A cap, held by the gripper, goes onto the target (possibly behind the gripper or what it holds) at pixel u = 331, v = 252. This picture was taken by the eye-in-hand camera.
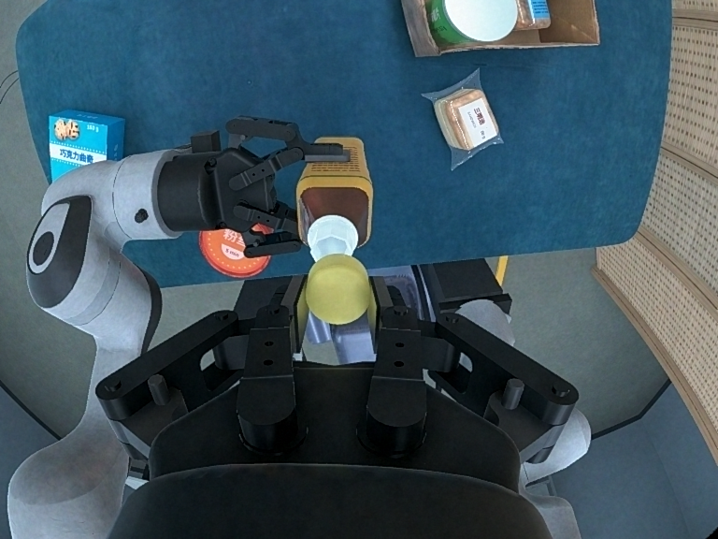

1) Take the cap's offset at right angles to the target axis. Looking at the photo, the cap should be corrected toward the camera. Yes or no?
No
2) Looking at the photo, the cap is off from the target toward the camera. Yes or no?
Yes
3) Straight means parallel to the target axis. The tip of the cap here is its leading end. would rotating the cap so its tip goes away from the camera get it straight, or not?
no
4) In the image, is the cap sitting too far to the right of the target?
Yes
